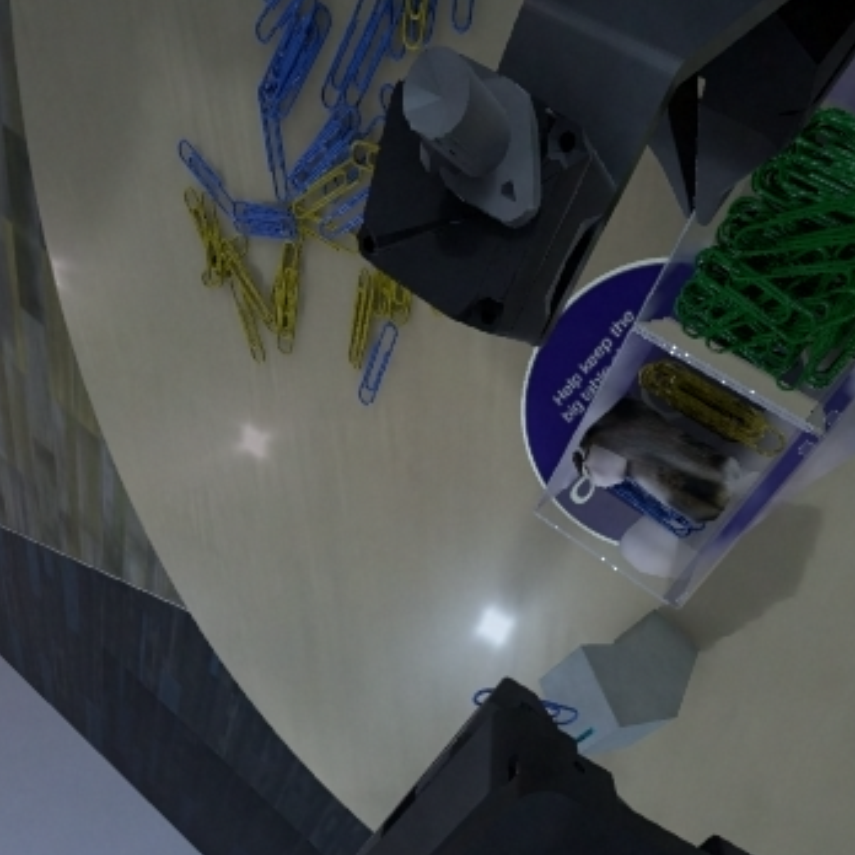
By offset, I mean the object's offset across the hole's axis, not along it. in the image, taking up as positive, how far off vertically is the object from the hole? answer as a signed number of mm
+7.1 mm

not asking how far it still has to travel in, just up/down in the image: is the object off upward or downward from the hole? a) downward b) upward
b

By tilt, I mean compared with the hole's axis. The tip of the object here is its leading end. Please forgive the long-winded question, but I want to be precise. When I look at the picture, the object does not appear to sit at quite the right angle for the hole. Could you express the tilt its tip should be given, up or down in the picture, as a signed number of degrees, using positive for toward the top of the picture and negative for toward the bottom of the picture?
+16°

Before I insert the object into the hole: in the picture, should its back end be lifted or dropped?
Dropped

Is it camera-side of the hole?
Yes.

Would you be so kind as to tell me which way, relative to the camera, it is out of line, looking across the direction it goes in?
Toward the camera

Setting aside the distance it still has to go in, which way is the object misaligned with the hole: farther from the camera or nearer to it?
Nearer
